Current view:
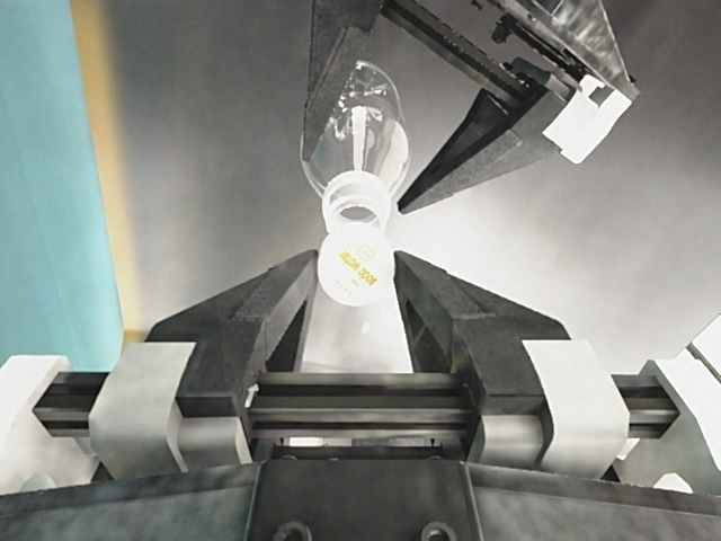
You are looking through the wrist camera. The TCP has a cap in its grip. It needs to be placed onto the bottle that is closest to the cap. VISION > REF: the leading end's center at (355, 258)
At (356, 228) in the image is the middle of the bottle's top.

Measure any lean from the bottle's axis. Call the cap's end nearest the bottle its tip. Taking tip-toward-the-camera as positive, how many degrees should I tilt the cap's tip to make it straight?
22 degrees
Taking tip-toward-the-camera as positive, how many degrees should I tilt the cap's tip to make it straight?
22 degrees
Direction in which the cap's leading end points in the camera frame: [-0.02, -0.27, 0.96]
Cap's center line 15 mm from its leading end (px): (356, 267)
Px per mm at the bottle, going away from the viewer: 2.0
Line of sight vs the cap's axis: 14°
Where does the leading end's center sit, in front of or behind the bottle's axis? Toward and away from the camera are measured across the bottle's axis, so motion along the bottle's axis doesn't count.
Behind
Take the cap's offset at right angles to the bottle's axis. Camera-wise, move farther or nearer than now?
Nearer
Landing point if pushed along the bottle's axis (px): (355, 243)
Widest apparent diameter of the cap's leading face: 73 px
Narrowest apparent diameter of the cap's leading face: 70 px
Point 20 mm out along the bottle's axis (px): (356, 255)
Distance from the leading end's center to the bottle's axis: 7.9 mm
